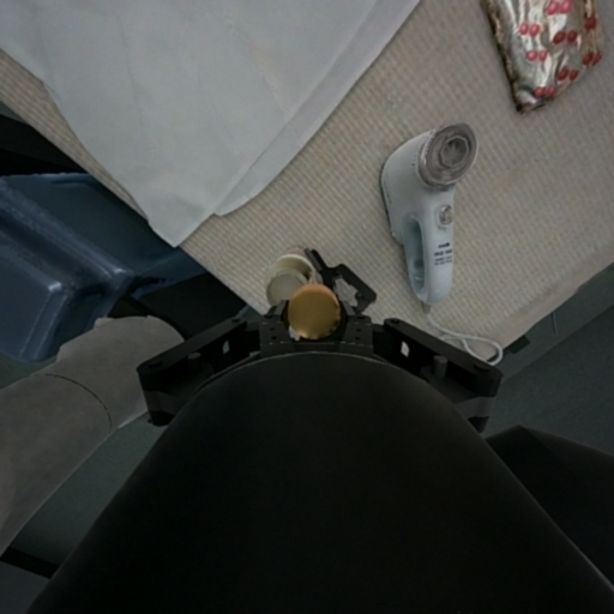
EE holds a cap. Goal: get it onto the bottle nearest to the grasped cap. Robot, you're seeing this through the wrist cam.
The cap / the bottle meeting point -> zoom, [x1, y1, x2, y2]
[240, 230, 390, 380]
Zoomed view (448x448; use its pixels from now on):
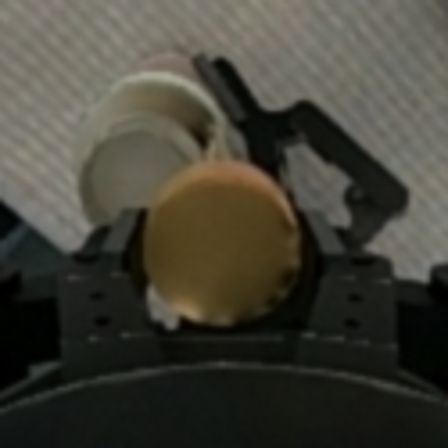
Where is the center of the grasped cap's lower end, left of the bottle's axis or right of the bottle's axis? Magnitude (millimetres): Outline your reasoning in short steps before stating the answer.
Leading end at [220, 231], bottle at [139, 191]
Gap along the axis ≈ 6.3 mm
Pushed straight on, it lands at [220, 224]
Its miss has a component of 85.9 px right
Scale that way ≈ 3.52 px/mm
Offset = 85.9 / 3.52 = 24.4 mm
=> 24.4 mm right
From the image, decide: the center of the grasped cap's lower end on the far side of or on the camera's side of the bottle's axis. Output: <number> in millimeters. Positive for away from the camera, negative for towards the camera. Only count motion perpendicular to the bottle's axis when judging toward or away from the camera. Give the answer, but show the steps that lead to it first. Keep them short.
Leading end at [220, 231], bottle at [139, 191]
Gap along the axis ≈ 6.3 mm
Pushed straight on, it lands at [220, 224]
Its miss has a component of 18.1 px away from the camera
Scale that way ≈ 3.36 px/mm
Offset = 18.1 / 3.36 = 5.4 mm
=> 5.4
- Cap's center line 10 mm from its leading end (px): [221, 243]
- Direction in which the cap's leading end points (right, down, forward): [0.02, -0.31, 0.95]
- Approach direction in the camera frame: [0.02, -0.32, 0.95]
